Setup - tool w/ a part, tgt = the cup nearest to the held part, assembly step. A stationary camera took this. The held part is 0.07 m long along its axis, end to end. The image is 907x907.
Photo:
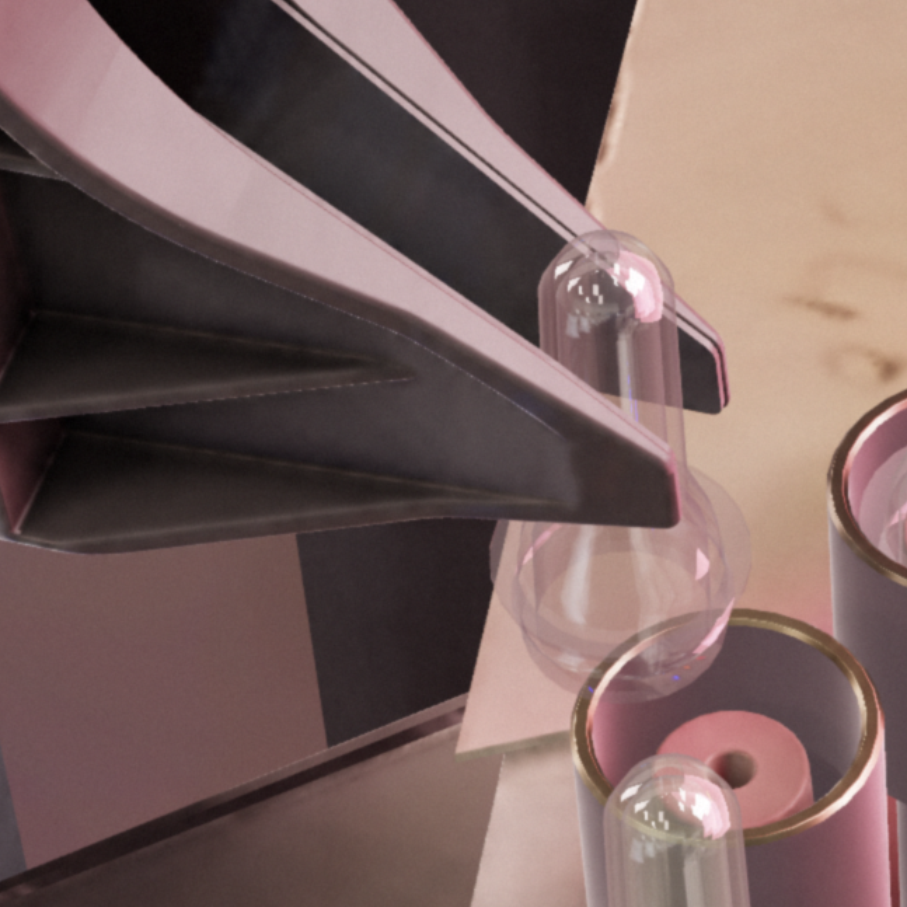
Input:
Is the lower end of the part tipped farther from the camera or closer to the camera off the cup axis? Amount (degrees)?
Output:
Farther, 4°

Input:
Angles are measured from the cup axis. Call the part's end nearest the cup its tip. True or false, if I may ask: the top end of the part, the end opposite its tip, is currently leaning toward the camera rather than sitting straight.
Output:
True

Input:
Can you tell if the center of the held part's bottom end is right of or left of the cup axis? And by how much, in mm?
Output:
Left, 11.5 mm

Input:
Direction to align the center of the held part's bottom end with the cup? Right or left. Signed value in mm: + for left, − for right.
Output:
-11.5

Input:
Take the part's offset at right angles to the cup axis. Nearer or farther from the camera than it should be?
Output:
farther

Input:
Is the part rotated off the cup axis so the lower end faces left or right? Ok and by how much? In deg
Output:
Left, 1°
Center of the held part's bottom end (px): (624, 621)
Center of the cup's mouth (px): (726, 722)
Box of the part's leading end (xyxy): [521, 540, 727, 703]
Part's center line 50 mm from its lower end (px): (609, 356)
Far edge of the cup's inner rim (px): (717, 620)
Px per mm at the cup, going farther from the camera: 6.1
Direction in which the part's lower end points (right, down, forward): [0.02, 0.61, 0.79]
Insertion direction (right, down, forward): [0.05, 0.66, 0.75]
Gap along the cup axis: 18.7 mm
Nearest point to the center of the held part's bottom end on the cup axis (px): (719, 622)
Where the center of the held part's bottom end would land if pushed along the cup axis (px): (633, 720)
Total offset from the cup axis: 11.6 mm
